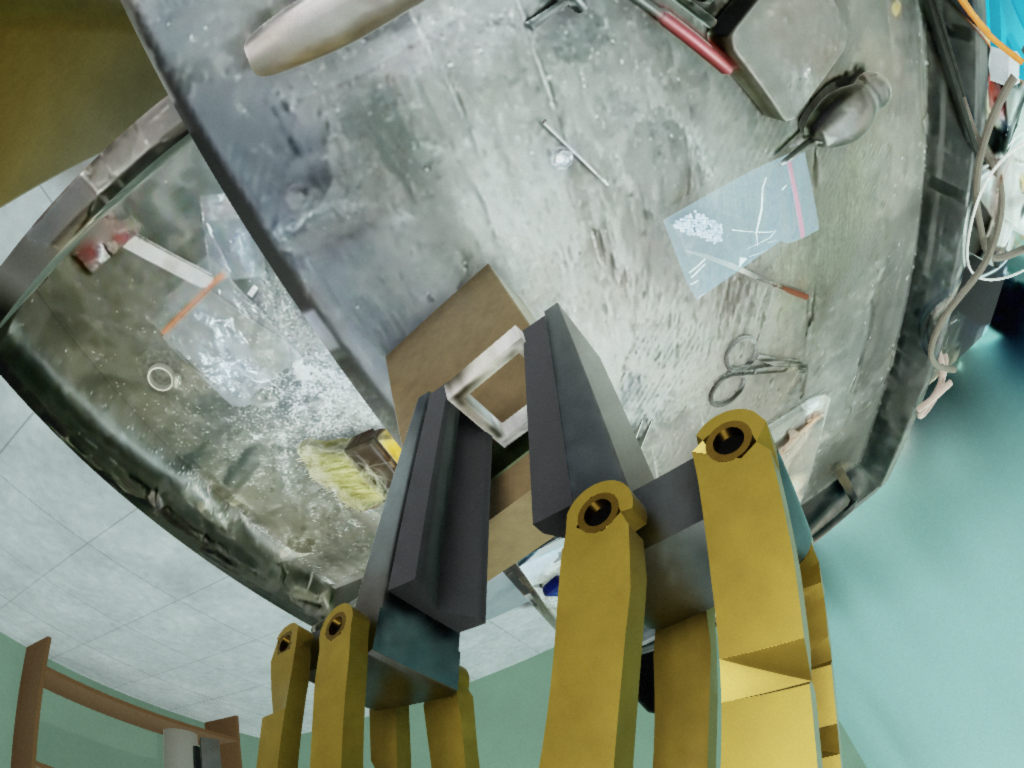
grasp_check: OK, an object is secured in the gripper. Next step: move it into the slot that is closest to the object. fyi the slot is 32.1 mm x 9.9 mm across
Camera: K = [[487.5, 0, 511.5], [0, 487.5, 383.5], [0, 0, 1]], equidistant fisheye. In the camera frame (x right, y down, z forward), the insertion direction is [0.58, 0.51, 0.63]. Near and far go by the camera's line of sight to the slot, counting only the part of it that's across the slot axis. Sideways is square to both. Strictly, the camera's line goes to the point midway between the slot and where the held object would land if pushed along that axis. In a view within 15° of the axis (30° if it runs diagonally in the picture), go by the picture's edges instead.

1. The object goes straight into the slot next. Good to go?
No. Twist the object 4° counterclockwise, as seen from its tail end. Move the object 13.6 mm toward the bottom of the picture. Then push it straight in.

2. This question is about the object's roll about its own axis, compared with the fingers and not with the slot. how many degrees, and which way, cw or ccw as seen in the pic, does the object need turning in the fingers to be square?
6° cw

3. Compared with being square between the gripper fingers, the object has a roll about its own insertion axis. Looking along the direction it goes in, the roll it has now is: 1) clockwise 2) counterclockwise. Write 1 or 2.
2

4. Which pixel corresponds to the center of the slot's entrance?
[508, 450]

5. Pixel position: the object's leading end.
[537, 414]

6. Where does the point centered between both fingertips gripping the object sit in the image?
[506, 381]

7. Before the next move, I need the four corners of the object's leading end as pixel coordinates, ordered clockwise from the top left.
[500, 434], [571, 381], [577, 393], [504, 447]

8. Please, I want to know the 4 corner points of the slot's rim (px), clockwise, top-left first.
[466, 469], [544, 406], [556, 428], [473, 492]

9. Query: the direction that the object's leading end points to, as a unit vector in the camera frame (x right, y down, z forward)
[0.60, 0.51, 0.62]

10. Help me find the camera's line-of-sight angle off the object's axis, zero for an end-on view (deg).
47

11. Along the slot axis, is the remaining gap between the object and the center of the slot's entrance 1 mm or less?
Yes

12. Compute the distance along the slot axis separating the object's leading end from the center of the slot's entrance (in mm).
0.5

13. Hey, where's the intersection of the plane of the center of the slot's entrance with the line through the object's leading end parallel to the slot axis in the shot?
[538, 415]
